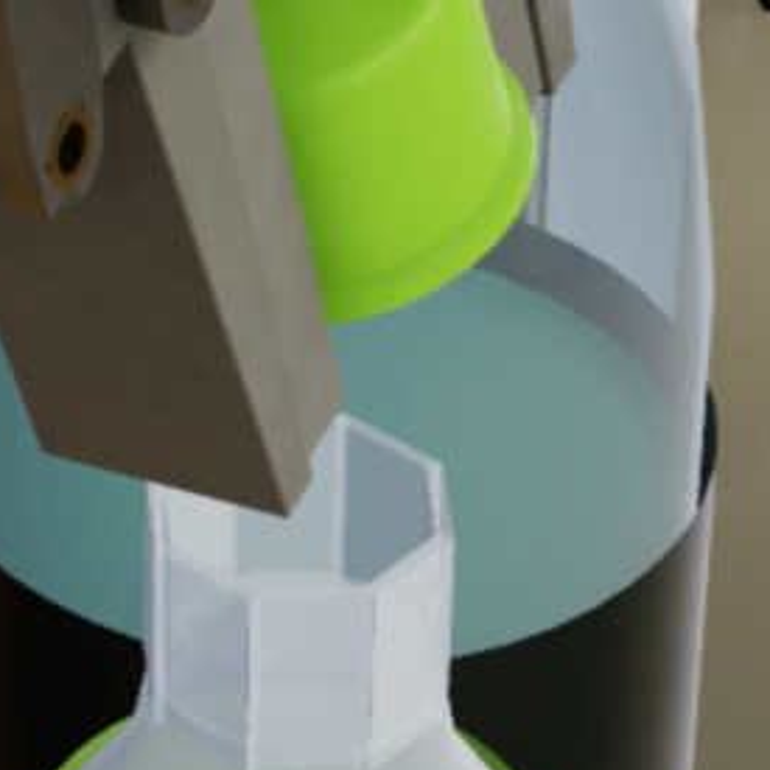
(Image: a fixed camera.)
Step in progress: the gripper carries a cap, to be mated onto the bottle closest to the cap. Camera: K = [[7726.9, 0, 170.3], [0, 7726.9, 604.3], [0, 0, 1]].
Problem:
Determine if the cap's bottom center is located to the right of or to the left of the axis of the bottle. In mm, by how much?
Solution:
2 mm right
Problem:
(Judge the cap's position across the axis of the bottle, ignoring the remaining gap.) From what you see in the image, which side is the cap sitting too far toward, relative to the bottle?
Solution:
The right
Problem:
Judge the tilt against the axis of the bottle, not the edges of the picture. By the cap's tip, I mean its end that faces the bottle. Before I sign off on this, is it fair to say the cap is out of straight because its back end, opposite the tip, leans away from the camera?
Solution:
No
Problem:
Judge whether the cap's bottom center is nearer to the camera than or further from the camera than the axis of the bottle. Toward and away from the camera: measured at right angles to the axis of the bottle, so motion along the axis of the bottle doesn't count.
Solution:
Nearer
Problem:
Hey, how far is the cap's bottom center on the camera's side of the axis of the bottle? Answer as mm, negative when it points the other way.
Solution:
+6
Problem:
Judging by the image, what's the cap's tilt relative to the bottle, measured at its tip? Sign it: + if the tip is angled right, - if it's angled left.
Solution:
14°
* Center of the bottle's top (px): (299, 504)
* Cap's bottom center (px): (336, 179)
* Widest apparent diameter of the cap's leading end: 409 px
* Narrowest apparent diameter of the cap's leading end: 276 px
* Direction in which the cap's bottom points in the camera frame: [0.23, 0.67, 0.71]
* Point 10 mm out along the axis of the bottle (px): (303, 410)
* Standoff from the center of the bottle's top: 38 mm
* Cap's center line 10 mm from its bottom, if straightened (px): (340, 77)
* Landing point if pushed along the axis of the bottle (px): (322, 552)
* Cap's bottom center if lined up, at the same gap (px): (312, 132)
